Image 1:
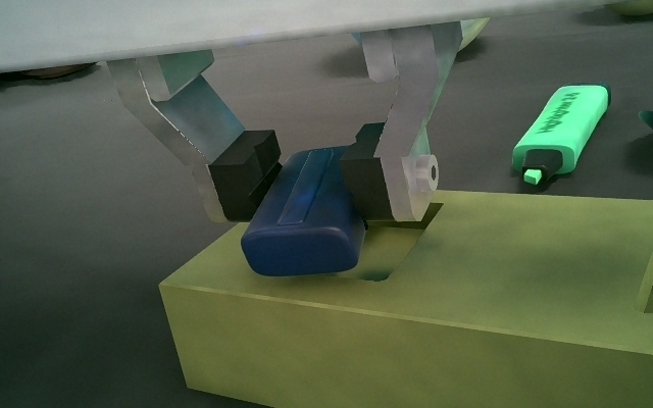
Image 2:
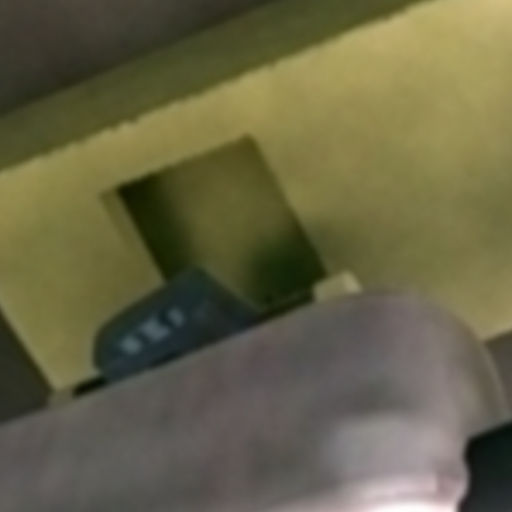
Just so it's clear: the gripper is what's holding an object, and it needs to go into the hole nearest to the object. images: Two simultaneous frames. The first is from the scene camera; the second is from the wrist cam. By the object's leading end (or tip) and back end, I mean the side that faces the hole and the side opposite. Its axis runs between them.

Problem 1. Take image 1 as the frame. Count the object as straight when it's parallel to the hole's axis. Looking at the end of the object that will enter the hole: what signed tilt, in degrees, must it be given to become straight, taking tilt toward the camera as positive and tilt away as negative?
8°
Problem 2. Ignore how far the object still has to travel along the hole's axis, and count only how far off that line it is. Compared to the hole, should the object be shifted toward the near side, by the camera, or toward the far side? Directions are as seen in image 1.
Toward the far side, 7.0 mm.
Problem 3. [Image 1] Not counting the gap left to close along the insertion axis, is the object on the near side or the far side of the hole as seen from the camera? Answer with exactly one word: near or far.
near
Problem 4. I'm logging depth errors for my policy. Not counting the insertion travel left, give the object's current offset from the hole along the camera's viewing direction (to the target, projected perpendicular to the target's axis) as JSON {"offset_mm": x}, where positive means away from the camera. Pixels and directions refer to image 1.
{"offset_mm": -7.0}
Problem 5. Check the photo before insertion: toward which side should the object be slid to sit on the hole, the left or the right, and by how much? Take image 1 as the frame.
The right, 10.1 mm
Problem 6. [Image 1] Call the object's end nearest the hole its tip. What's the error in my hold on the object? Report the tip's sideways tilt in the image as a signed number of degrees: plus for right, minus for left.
5°
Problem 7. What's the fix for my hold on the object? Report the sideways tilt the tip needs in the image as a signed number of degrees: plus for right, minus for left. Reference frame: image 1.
-5°
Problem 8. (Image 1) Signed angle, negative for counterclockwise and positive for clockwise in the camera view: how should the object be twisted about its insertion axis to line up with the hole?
15°
